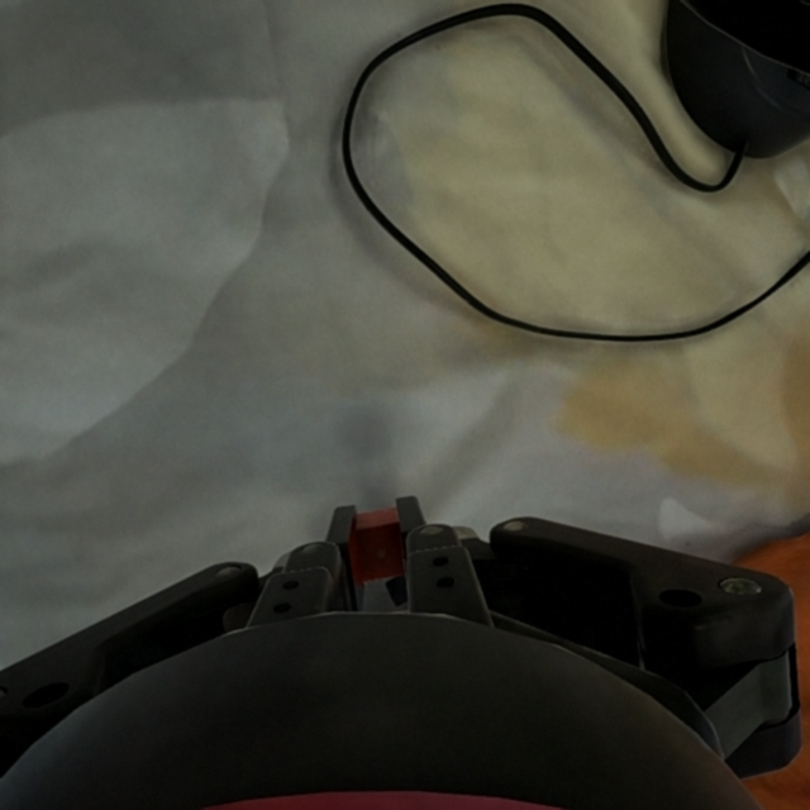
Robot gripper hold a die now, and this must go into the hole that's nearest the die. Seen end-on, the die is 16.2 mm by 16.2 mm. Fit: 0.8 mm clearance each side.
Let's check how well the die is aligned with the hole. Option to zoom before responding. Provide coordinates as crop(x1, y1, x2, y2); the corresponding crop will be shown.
crop(330, 450, 540, 660)
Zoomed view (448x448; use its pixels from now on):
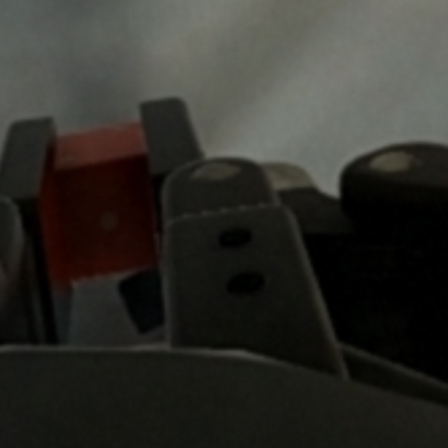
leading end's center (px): (112, 254)
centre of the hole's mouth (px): (181, 280)
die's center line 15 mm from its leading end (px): (96, 152)
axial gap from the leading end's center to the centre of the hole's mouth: 9.3 mm
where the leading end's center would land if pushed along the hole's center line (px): (138, 309)
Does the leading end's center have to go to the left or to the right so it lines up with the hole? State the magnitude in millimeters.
right, 7.3 mm
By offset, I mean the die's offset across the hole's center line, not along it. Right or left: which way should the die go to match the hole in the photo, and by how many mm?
Right, 7.3 mm
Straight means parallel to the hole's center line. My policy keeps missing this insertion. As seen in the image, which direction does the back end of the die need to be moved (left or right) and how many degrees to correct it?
Left, 15 degrees
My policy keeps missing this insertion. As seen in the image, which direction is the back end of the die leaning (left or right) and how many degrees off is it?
Right, 15 degrees
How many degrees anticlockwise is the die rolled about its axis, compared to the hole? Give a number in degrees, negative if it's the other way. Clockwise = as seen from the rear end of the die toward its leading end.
-5
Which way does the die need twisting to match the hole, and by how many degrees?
Counterclockwise, 5°
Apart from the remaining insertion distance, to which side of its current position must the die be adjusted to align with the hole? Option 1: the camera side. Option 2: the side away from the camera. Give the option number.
2
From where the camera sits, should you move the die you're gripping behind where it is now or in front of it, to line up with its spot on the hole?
Behind
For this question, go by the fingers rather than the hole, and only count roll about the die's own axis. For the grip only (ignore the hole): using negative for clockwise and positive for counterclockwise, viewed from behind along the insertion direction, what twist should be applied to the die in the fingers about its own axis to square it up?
-5°
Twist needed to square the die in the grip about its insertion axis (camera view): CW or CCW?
CW
